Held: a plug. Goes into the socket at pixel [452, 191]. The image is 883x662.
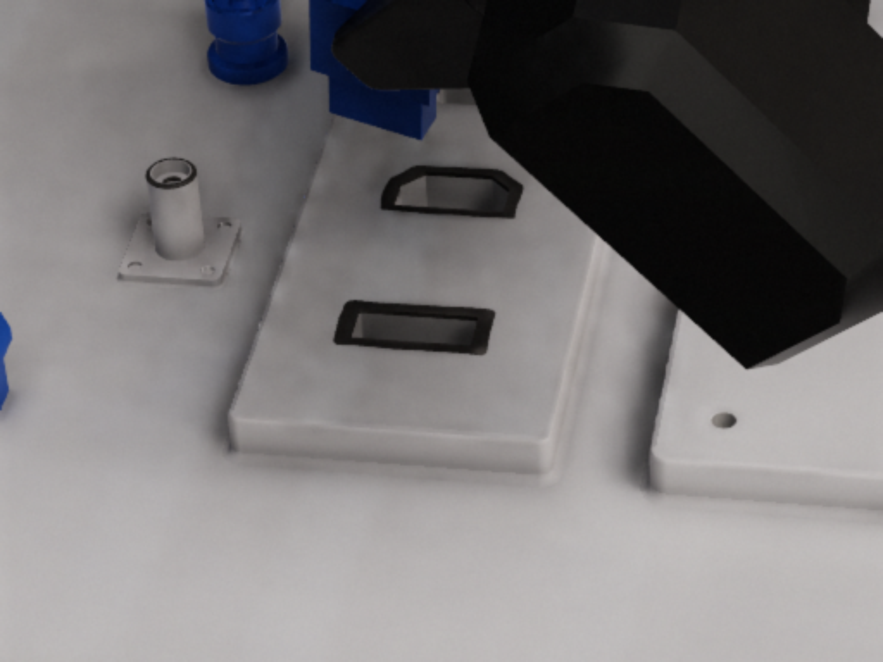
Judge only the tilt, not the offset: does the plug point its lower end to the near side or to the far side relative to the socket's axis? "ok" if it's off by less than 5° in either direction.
far side
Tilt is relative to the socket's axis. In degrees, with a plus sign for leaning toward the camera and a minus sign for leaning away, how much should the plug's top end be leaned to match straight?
-8°
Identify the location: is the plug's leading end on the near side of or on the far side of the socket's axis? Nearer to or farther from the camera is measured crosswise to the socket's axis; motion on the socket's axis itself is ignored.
far side
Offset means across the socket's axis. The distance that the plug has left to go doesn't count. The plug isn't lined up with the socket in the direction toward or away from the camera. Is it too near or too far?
Too far
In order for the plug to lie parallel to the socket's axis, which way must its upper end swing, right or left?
left
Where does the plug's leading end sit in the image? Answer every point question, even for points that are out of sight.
(385, 111)
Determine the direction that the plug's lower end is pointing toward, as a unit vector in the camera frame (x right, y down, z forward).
[-0.01, 0.69, 0.72]
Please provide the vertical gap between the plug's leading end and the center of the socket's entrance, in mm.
15.0
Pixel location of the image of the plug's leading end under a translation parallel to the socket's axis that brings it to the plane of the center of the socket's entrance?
(390, 185)
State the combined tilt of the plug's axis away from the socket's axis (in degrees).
9
